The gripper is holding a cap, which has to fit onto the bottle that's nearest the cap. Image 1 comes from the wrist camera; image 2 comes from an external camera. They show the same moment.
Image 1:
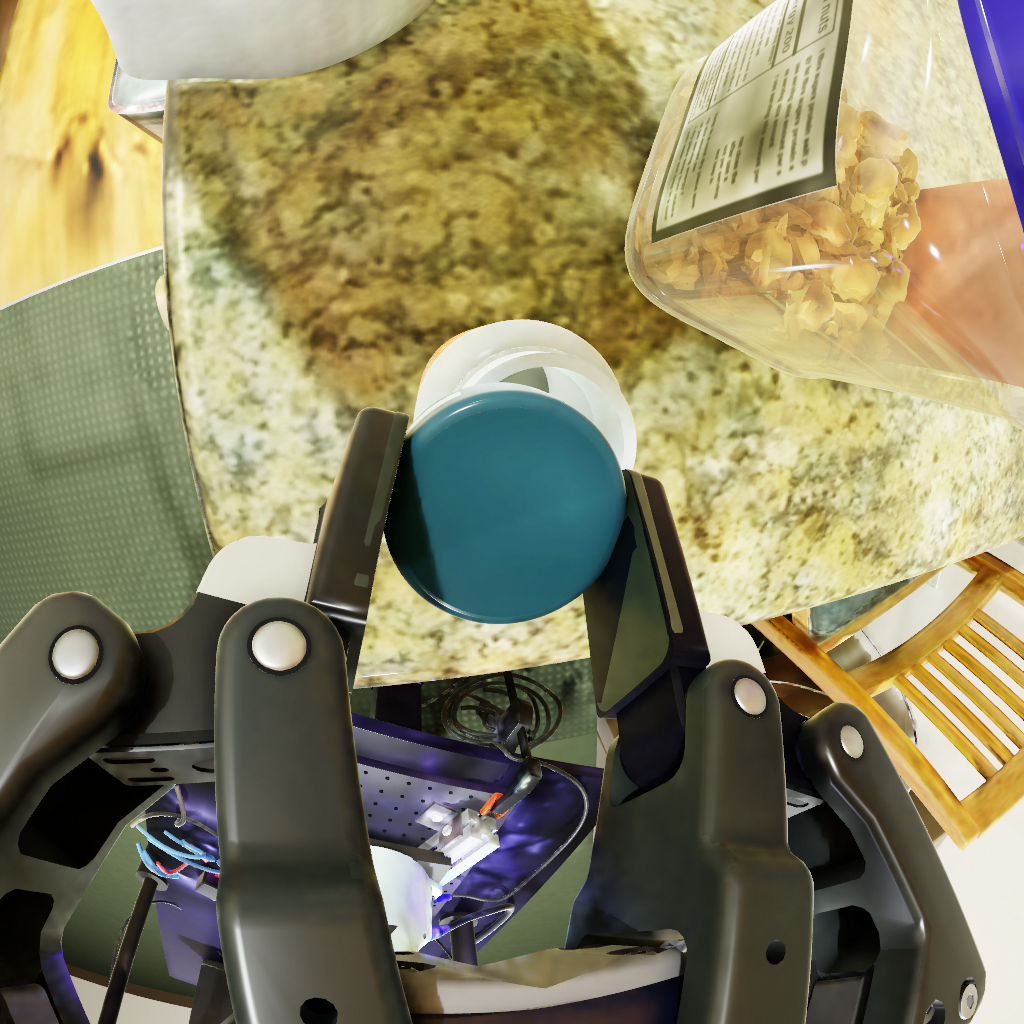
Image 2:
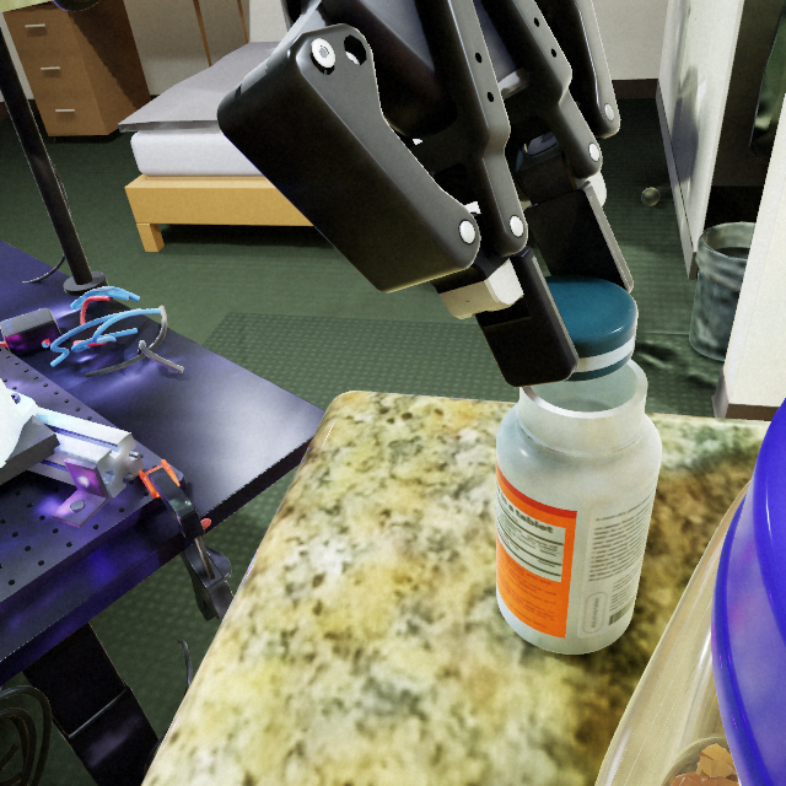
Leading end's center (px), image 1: [497, 492]
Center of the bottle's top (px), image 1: [545, 450]
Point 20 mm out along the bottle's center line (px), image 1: [575, 478]
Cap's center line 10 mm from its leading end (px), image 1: [505, 511]
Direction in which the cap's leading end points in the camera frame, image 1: [-0.16, -0.33, 0.93]
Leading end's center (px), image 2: [566, 344]
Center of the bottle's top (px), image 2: [582, 379]
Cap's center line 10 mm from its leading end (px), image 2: [567, 315]
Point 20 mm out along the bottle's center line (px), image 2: [587, 320]
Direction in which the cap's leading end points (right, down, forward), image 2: [0.10, 0.80, 0.60]
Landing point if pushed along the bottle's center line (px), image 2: [565, 358]
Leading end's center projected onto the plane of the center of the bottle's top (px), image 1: [494, 484]
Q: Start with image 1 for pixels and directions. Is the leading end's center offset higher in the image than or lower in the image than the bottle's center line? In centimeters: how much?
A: Lower, 0.6 cm
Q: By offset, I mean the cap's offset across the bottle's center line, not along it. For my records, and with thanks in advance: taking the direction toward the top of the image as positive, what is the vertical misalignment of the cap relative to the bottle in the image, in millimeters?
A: -6 mm
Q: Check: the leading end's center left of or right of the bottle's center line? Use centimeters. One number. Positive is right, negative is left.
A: -1.0
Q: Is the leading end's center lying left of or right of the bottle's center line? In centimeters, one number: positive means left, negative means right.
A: 1.0
